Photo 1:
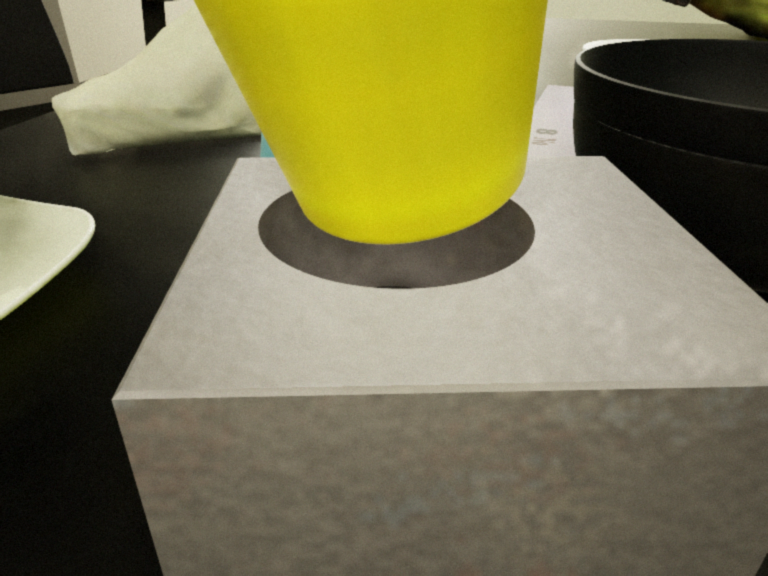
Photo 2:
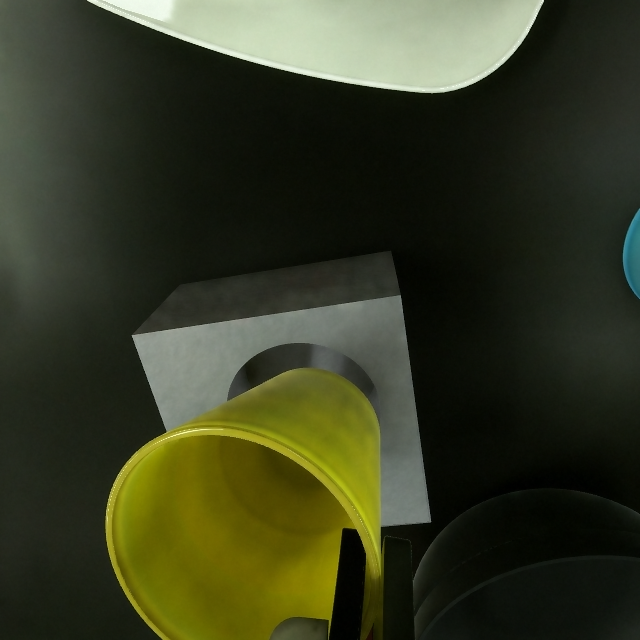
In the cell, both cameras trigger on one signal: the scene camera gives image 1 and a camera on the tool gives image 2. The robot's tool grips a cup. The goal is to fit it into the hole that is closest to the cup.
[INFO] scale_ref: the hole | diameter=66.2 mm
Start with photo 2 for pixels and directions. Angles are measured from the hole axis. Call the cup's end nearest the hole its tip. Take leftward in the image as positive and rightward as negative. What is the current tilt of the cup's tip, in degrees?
-12°
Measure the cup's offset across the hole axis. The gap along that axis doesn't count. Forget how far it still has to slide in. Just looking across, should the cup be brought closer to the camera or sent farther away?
closer
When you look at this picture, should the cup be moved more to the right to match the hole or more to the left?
left
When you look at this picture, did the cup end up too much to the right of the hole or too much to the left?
right
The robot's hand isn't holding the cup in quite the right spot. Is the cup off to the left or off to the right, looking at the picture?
It's off to the right.
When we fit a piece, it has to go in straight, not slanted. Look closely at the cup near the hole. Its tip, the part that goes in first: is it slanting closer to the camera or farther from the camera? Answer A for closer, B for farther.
B
